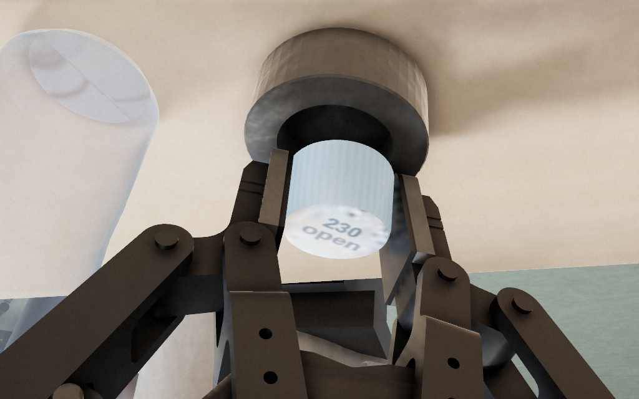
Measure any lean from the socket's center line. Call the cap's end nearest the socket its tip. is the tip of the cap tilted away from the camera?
no
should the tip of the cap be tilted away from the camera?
yes
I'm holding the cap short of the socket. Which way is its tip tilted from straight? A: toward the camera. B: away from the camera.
A
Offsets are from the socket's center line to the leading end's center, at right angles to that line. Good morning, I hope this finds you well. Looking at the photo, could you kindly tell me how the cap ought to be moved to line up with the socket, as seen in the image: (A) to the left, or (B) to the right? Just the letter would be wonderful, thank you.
A
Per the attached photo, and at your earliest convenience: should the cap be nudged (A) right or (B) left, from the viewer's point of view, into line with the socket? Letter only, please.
B
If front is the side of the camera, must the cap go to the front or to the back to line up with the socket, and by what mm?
To the front, 8.2 mm.
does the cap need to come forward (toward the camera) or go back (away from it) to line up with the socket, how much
forward, 8.2 mm
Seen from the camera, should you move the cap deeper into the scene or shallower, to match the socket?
Shallower
